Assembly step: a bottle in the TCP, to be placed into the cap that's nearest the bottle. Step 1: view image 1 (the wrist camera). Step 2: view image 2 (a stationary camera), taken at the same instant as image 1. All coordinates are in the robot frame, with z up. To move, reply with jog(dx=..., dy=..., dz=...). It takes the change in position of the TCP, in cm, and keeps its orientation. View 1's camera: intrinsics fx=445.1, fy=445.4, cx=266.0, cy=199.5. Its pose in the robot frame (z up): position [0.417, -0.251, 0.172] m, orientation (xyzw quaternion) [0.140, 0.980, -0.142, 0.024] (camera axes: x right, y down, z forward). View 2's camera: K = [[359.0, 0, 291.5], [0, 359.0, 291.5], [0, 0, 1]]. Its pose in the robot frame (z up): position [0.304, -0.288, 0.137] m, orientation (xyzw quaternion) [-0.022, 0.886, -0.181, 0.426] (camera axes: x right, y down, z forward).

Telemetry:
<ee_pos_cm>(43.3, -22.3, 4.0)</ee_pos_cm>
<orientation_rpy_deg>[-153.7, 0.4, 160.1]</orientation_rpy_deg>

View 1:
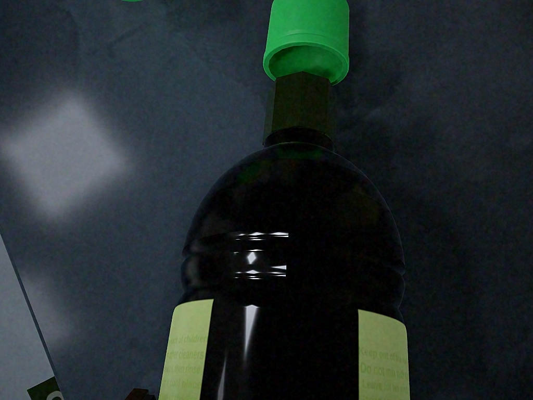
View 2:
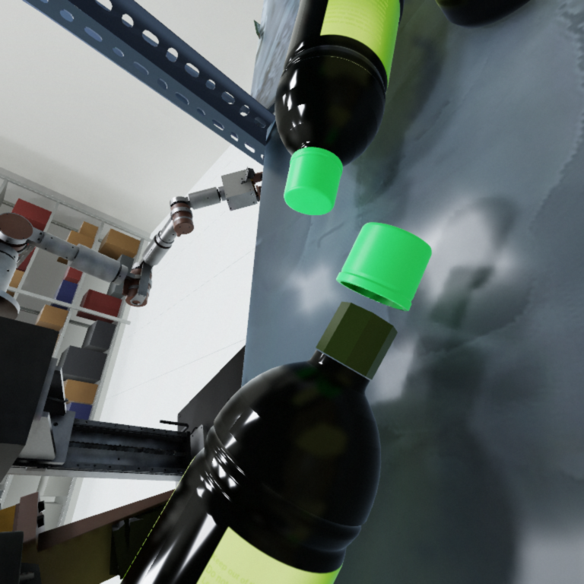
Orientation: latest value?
[-153.7, 0.4, 160.1]
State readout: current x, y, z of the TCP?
(43.3, -22.3, 4.0)
